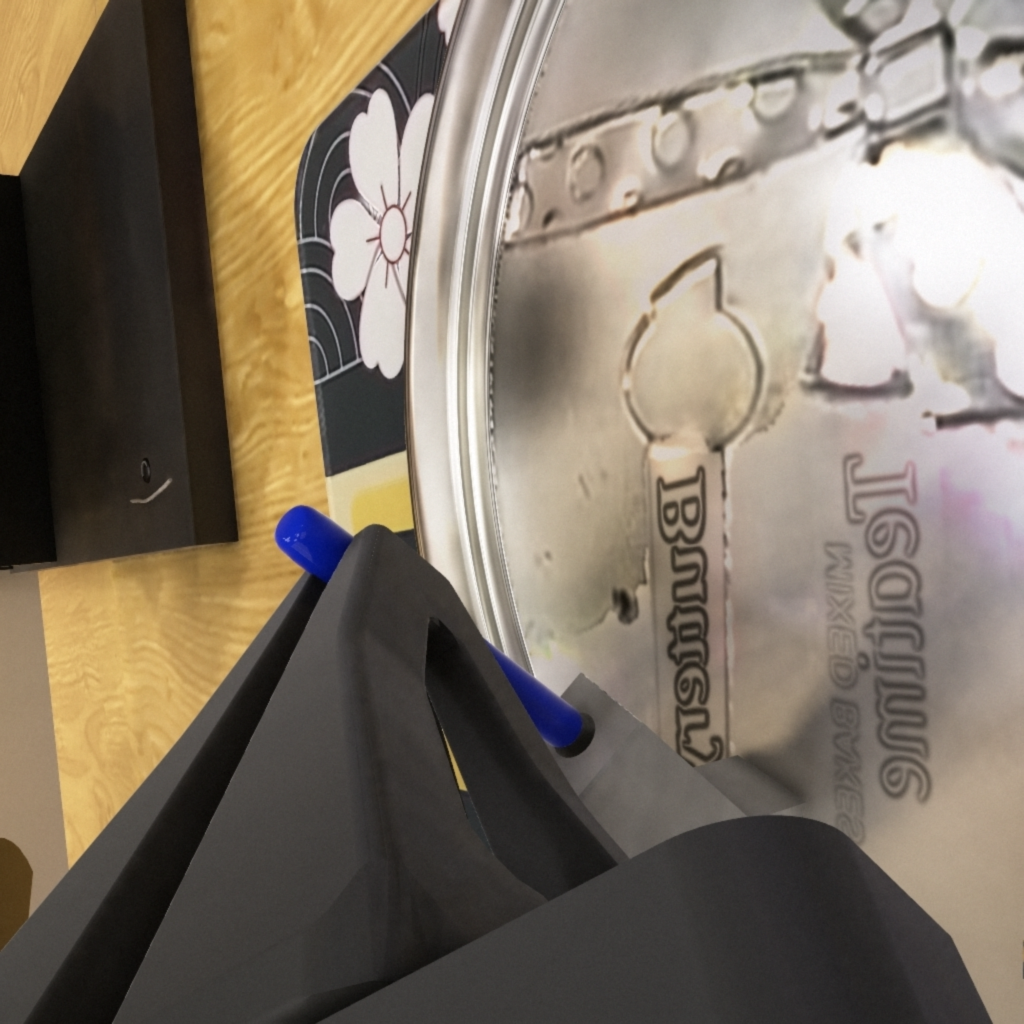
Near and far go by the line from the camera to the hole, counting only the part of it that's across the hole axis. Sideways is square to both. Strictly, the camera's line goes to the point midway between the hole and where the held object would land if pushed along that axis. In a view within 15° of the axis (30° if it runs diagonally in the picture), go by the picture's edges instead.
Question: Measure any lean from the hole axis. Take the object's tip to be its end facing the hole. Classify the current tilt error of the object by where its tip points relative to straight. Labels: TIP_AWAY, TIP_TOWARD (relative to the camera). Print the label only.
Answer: TIP_AWAY
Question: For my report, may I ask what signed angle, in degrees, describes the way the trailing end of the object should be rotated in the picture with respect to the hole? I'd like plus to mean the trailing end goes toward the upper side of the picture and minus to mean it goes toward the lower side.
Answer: +2°
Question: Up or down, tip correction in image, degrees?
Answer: Down 2°
